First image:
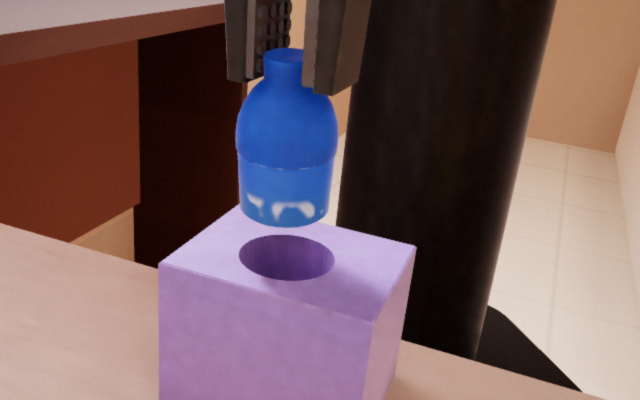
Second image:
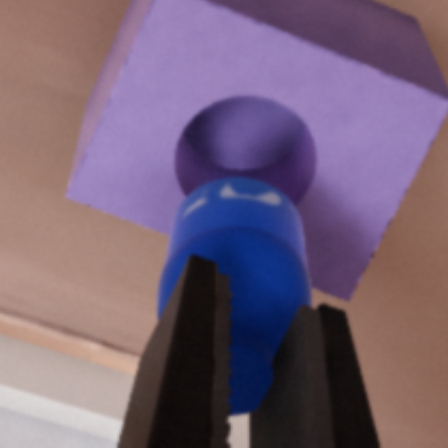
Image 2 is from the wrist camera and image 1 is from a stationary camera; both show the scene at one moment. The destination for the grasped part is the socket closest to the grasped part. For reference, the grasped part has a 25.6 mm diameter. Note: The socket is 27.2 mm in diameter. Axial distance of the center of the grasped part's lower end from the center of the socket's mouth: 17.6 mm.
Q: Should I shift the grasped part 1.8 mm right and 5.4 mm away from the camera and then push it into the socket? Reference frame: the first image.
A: Not yet. Swing the grasped part's tail end 2° right and 5° away from the camera, pivoting on its leading end. Then make that move, and push it straight in.
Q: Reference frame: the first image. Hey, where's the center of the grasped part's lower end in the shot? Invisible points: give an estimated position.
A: [284, 206]
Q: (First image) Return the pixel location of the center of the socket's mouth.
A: [287, 256]
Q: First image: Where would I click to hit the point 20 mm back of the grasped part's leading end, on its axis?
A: [287, 137]
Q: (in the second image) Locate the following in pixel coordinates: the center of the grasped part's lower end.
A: [237, 231]
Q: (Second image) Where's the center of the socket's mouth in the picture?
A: [245, 161]
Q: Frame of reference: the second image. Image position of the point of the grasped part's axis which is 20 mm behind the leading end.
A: [234, 299]
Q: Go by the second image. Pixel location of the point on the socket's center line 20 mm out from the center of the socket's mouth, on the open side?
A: [248, 210]
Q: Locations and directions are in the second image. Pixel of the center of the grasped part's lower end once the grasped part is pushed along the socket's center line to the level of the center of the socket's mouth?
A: [235, 187]
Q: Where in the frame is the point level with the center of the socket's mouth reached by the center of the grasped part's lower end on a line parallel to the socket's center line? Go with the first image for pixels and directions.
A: [280, 265]
